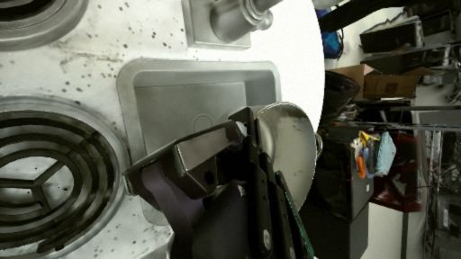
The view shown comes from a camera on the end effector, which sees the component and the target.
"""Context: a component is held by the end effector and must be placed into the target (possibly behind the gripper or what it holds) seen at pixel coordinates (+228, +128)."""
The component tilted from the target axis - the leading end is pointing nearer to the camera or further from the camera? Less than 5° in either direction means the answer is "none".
none
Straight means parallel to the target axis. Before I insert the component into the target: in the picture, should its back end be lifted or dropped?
Lifted
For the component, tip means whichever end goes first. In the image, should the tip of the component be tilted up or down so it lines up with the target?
down
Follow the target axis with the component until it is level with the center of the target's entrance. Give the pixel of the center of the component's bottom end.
[218, 150]
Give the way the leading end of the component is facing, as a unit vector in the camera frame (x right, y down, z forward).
[-0.61, -0.12, 0.78]
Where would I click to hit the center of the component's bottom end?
[238, 156]
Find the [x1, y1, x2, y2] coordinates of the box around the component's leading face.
[200, 112, 268, 198]
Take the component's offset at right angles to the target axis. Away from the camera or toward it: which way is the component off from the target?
toward
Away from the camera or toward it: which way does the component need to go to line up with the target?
away
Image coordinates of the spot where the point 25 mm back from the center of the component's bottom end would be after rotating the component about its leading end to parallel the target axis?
[254, 159]
